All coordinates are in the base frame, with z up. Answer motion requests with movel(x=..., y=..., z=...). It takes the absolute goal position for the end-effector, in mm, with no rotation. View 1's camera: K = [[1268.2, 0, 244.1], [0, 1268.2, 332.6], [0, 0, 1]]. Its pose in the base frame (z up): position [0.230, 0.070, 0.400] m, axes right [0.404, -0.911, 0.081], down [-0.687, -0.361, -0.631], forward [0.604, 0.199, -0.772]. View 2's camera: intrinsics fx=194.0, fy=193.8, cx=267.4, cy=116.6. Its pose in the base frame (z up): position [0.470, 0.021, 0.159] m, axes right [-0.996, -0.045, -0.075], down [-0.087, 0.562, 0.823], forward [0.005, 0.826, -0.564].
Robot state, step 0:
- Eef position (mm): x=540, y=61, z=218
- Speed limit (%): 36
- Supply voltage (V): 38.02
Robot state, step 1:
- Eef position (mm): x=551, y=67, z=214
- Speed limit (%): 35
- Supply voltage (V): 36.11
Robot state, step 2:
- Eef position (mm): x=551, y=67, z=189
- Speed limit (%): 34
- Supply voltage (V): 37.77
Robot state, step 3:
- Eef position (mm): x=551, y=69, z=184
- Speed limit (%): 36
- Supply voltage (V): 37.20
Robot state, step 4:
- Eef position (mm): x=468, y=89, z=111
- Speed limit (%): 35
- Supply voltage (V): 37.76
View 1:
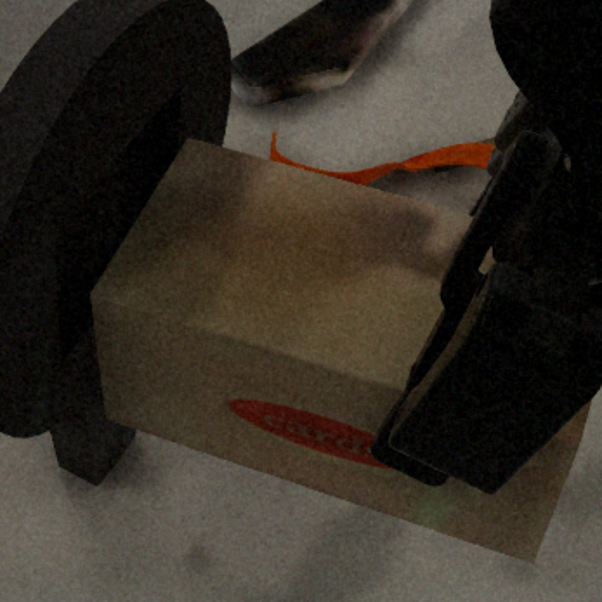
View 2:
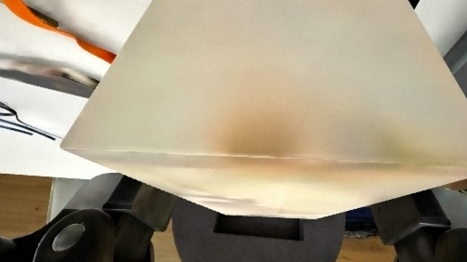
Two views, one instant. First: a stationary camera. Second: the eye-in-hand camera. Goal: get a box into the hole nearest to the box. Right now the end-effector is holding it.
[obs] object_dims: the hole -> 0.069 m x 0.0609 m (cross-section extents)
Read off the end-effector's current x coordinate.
468 mm
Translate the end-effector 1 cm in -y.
movel(x=468, y=79, z=111)
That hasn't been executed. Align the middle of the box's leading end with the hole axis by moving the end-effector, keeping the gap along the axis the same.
movel(x=473, y=89, z=123)
